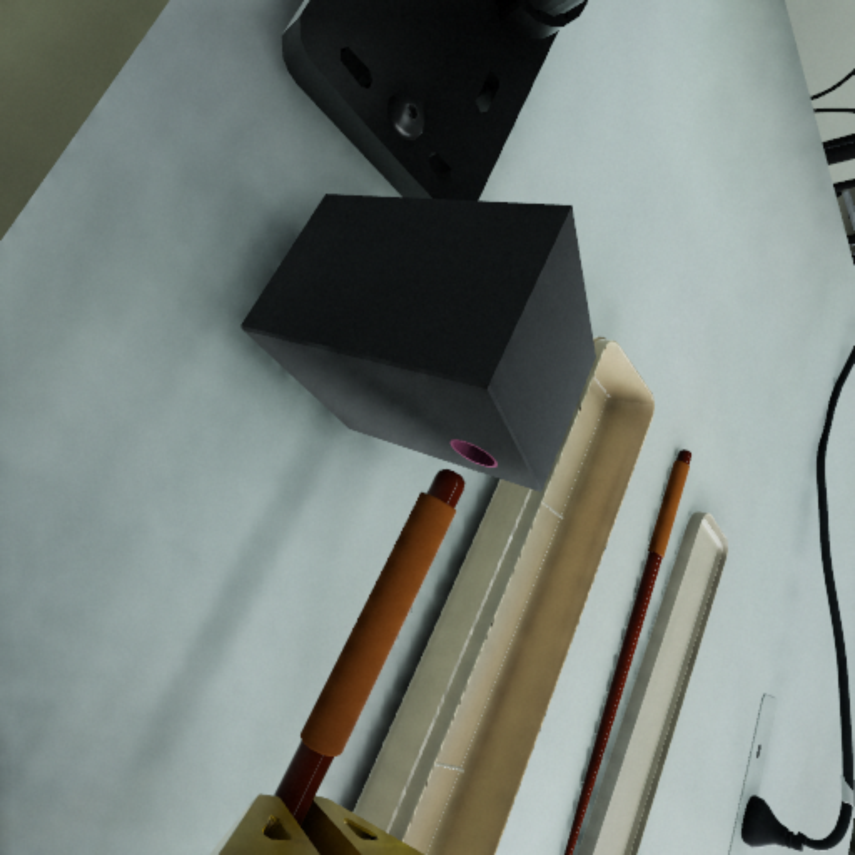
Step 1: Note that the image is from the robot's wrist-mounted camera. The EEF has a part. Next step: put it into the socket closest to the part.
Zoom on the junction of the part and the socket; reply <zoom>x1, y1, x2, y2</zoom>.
<zoom>370, 350, 620, 600</zoom>
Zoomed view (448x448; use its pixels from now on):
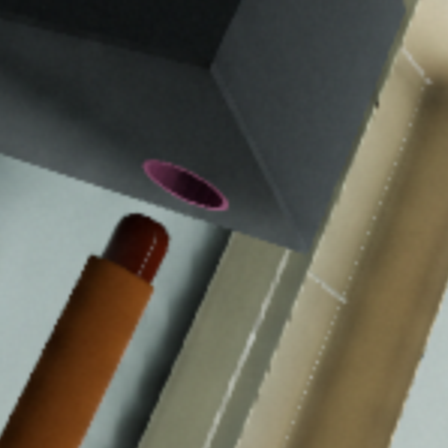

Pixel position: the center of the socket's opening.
(185, 186)

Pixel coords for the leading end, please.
(150, 219)

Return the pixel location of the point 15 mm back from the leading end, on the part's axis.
(96, 329)

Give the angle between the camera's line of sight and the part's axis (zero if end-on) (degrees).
77.5

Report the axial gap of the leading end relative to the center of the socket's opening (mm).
7

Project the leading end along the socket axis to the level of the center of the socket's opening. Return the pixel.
(172, 173)

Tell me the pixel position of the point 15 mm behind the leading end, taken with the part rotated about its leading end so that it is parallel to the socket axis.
(99, 330)

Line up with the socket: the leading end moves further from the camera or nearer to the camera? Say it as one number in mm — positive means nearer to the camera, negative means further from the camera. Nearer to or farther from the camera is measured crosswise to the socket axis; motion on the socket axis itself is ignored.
-3

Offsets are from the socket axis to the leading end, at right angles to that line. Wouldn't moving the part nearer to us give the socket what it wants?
No

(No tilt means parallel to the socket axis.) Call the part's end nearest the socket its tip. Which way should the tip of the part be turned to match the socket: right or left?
Left

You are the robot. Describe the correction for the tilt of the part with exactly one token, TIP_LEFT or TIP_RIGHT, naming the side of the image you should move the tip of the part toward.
TIP_LEFT

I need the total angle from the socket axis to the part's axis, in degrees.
1.7
